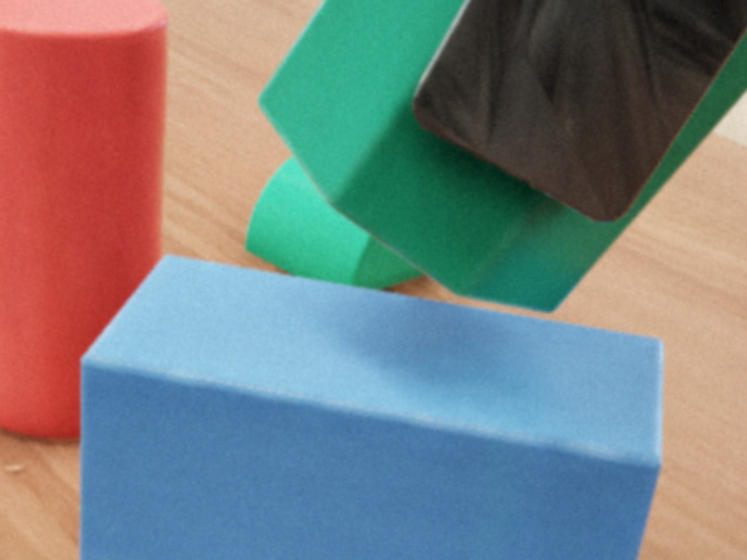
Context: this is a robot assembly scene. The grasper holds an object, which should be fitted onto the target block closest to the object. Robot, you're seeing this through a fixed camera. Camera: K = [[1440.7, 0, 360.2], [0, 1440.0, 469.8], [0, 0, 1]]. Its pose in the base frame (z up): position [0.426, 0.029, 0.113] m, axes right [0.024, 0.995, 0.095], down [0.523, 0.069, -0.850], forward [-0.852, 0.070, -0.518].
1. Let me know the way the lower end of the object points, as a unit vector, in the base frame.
[-0.08, -0.48, -0.87]
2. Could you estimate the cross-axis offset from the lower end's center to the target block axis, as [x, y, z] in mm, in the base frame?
[6.8, -1.4, 0.0]
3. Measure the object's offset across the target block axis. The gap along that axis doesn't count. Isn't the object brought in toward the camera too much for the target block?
No
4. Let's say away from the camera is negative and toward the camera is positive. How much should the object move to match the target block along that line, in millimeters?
+6.9 mm
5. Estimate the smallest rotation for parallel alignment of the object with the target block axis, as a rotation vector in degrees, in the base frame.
[29, -5, 0]
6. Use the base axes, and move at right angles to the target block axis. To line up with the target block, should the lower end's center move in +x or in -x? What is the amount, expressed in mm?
6.8 mm +x
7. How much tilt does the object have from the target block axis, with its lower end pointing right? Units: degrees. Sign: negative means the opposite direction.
-28.9
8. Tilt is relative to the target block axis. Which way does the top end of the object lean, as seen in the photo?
Right
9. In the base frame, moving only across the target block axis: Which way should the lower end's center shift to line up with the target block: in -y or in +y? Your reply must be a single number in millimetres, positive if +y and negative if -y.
-1.4
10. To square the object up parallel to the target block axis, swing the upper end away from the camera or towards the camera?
away
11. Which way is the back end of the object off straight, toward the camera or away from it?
Toward the camera, by 2.2°.
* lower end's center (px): (414, 187)
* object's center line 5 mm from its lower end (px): (442, 151)
